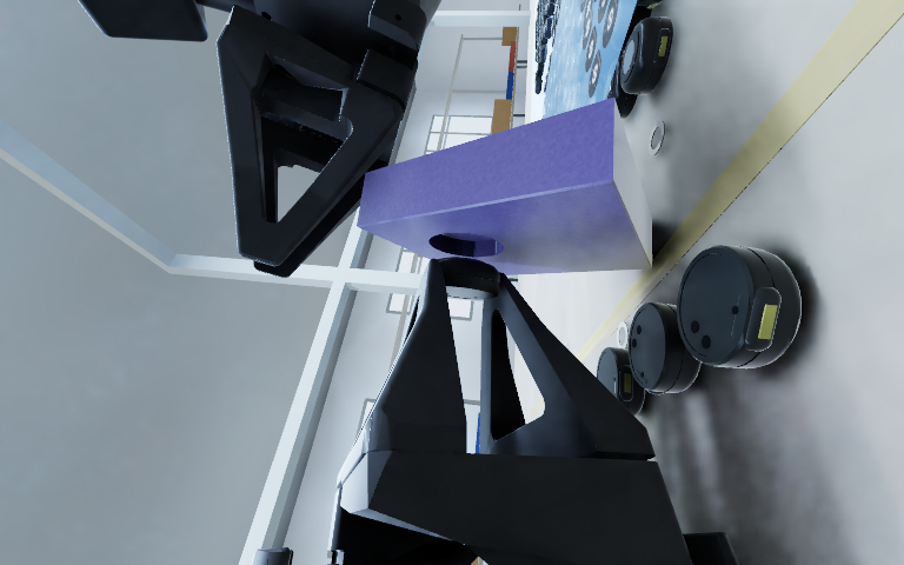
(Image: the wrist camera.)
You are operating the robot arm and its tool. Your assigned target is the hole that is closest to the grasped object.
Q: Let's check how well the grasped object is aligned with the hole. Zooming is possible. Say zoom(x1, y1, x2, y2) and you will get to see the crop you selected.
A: zoom(390, 190, 530, 330)
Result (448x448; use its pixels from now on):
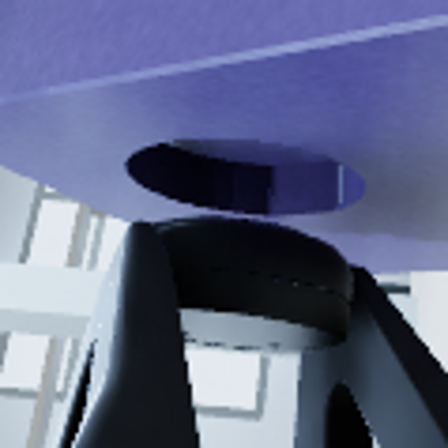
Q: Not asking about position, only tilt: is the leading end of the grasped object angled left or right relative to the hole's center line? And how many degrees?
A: Right, 1°
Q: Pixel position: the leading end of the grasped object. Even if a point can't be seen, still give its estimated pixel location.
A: [239, 235]
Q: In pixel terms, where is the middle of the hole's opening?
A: [246, 181]
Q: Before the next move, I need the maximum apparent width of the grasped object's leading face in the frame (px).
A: 203 px
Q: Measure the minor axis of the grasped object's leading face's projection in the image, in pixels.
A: 49 px
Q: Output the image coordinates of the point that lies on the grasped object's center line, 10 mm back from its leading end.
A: [230, 312]
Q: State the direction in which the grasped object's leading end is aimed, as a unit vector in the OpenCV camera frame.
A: [0.12, -0.98, 0.18]
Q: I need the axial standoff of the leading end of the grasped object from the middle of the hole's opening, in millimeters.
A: 7.1 mm
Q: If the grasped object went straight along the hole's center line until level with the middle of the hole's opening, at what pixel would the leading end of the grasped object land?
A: [245, 182]
